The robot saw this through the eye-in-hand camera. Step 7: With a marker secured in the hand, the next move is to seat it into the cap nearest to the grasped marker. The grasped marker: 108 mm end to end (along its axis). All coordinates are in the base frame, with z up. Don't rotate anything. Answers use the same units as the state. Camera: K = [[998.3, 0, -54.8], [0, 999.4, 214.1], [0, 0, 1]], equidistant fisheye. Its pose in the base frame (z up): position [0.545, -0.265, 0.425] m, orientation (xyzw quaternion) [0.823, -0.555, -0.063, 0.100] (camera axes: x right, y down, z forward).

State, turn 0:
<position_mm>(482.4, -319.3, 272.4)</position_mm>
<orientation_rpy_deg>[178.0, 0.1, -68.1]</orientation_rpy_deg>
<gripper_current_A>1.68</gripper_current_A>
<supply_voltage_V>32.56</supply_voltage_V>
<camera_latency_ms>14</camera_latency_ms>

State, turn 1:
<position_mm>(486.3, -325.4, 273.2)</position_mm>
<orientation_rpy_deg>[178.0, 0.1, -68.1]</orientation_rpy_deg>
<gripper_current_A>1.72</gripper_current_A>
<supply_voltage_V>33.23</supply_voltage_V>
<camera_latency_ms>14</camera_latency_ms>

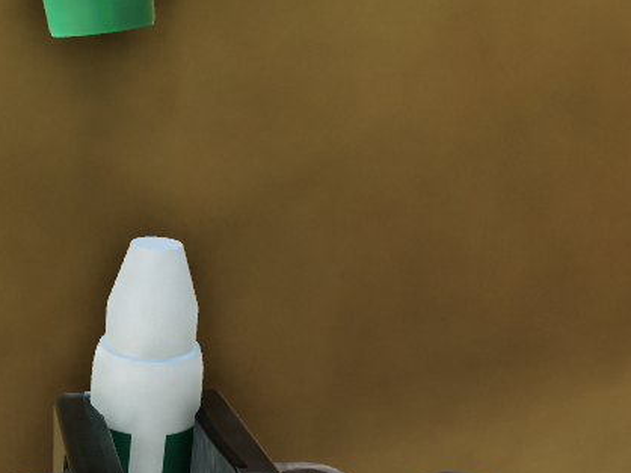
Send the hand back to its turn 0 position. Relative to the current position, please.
(-3.9, 6.1, -0.8)
